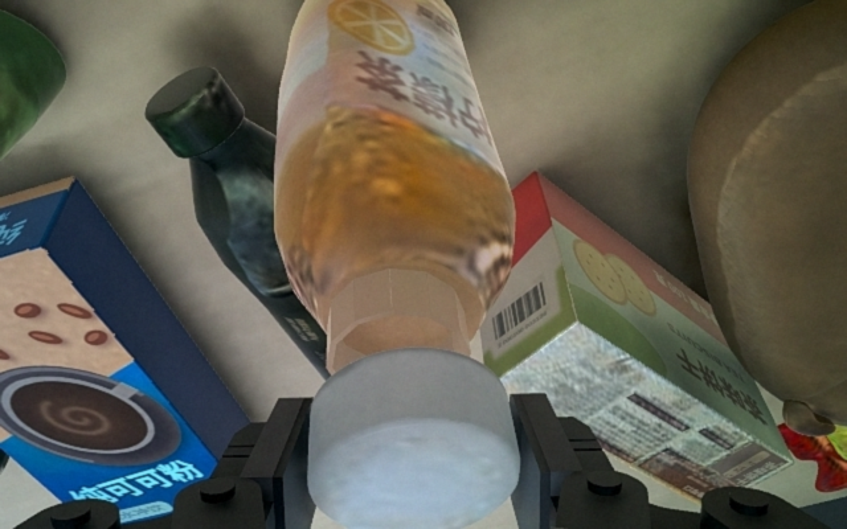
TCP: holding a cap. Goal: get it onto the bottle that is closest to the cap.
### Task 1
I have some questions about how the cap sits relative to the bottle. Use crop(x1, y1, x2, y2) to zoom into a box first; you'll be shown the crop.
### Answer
crop(120, 79, 570, 529)
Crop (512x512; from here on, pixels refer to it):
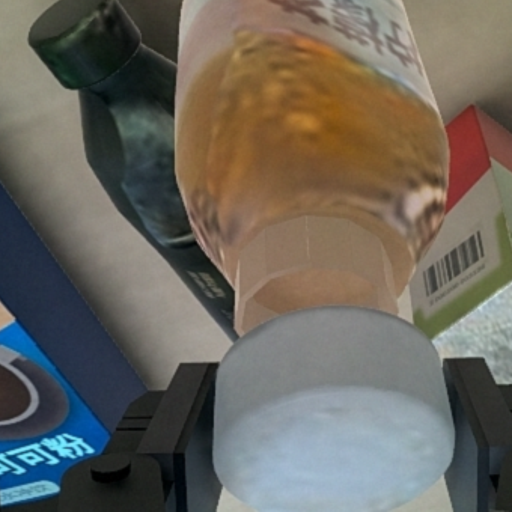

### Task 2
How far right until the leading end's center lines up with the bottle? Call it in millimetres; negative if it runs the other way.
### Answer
-1.7

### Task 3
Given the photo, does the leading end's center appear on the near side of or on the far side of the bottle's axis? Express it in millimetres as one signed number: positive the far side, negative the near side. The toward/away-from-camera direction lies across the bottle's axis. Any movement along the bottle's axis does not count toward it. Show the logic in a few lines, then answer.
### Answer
Leading end at (328, 378), bottle at (316, 320)
Gap along the axis ≈ 24.3 mm
Pushed straight on, it lands at (322, 277)
Its miss has a component of 43.3 px to the near side
Scale that way ≈ 3.44 px/mm
Offset = 43.3 / 3.44 = 12.6 mm
Answer: -12.6

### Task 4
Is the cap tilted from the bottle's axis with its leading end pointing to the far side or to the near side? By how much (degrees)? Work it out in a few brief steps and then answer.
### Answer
If it were straight, the cap would be seen about 52° from end-on
It's seen about 53° from end-on
Its back end leans 53 - 52 = 1° to the far side, so its leading end points to the near side
Answer: near side, 1°

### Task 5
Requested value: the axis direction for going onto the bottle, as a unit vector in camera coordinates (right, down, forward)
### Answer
[-0.06, -0.66, 0.75]

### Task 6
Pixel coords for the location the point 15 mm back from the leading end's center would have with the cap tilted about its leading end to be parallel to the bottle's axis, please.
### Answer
(333, 453)
